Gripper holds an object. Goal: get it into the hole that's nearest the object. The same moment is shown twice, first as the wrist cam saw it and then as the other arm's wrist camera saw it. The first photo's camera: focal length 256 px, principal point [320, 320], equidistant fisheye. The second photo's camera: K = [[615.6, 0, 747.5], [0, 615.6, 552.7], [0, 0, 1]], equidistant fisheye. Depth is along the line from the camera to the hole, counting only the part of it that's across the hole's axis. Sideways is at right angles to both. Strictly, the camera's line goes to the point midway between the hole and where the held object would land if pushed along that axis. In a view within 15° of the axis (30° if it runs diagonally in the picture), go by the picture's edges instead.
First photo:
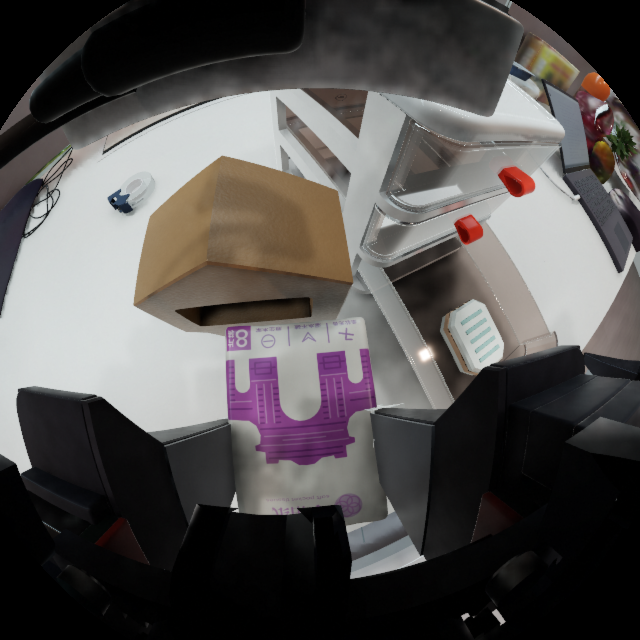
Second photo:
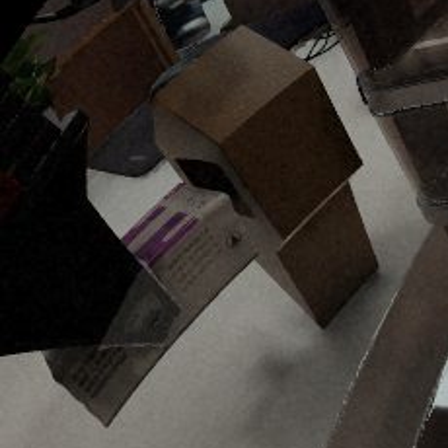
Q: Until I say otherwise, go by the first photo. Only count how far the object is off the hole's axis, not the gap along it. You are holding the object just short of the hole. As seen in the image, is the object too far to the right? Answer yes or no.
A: Yes

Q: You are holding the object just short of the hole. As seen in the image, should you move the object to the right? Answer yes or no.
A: No

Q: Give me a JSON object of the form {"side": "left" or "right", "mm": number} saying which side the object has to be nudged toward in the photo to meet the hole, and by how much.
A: {"side": "left", "mm": 20}

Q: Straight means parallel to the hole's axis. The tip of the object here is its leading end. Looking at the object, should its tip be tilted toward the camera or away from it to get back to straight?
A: toward

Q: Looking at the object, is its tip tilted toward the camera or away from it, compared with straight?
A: away

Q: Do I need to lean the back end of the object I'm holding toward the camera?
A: No.
